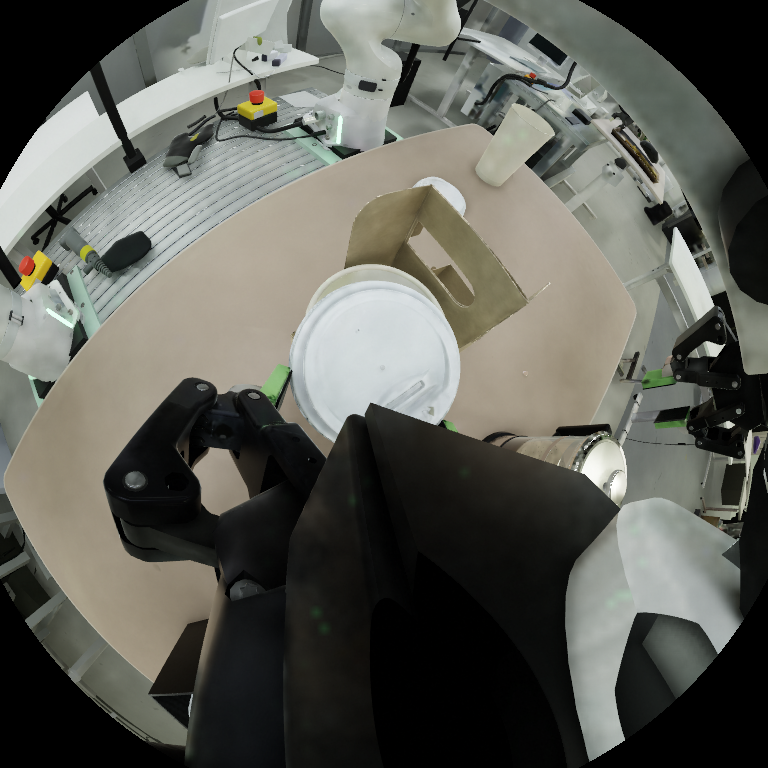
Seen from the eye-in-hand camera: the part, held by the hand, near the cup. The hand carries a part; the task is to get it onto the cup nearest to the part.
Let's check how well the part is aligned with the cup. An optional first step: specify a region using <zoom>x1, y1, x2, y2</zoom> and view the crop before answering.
<zoom>160, 160, 580, 580</zoom>
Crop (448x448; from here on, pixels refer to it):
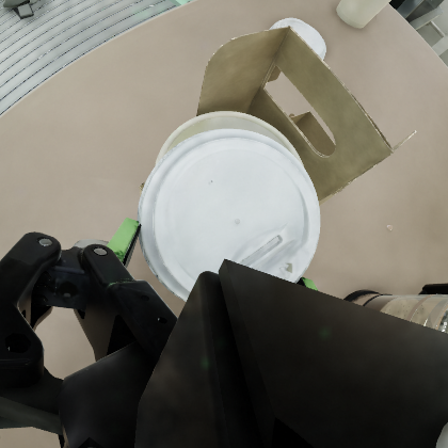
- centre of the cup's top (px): [236, 180]
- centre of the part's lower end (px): [232, 221]
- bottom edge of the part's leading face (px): [228, 312]
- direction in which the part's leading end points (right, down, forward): [-0.23, -0.06, 0.97]
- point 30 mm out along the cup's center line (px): [251, 160]
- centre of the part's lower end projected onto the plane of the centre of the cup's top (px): [228, 224]
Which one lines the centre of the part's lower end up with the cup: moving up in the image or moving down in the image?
up
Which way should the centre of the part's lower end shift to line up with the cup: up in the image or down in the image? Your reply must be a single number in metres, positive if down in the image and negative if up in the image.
-0.0246
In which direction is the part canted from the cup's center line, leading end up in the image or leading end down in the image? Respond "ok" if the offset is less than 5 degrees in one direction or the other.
up
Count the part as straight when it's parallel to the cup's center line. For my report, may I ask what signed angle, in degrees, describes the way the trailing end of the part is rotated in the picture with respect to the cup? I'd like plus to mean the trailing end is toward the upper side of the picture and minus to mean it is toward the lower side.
-12°
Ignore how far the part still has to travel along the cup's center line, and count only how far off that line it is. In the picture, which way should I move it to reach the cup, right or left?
right
